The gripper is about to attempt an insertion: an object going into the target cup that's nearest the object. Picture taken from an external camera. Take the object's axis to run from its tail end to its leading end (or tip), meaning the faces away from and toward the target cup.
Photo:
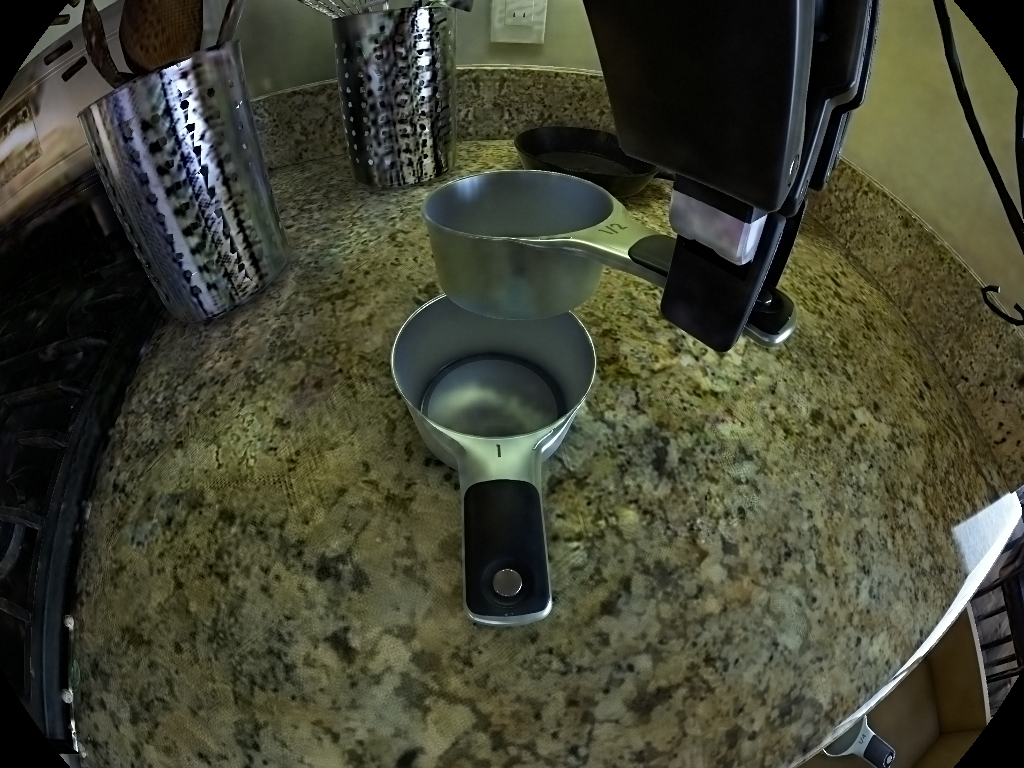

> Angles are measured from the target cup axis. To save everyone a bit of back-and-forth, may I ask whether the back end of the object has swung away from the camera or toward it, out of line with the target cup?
Away

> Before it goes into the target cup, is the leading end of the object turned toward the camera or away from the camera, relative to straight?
toward

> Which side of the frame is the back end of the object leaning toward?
Left

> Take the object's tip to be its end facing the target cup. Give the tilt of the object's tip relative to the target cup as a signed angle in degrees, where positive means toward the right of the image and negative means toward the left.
+4°

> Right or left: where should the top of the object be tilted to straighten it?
right

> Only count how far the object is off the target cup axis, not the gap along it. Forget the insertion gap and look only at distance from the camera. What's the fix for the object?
Move it toward the camera.

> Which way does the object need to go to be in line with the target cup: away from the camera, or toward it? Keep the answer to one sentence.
It needs to go toward the camera.

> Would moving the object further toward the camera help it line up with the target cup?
Yes

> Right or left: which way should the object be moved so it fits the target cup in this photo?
left

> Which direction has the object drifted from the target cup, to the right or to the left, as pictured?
It has drifted to the right.
